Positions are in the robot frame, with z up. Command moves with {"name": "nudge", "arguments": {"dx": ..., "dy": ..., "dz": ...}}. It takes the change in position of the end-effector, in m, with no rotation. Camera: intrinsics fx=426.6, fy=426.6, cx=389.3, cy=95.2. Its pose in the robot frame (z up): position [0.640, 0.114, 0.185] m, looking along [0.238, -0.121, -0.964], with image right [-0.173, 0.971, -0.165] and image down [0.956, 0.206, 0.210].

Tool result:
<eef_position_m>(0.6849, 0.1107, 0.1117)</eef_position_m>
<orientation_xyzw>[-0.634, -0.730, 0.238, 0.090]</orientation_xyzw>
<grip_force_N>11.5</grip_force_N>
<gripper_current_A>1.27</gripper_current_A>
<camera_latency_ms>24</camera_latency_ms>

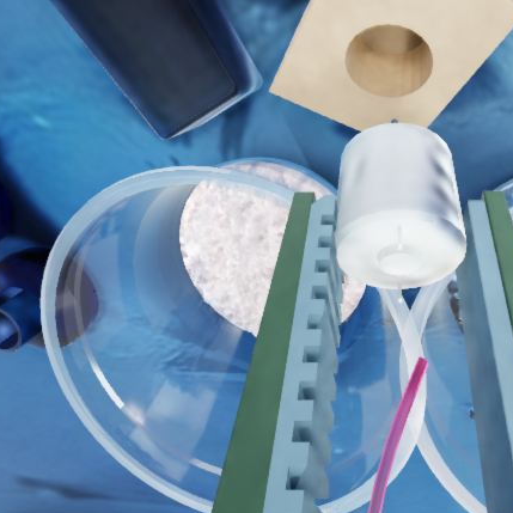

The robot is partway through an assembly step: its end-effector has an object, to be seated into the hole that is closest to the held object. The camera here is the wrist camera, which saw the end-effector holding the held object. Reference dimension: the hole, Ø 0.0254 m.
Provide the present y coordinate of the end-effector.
0.1107

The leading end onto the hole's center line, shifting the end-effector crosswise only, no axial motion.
{"name": "nudge", "arguments": {"dx": 0.0002, "dy": -0.0028, "dz": 0.0004}}
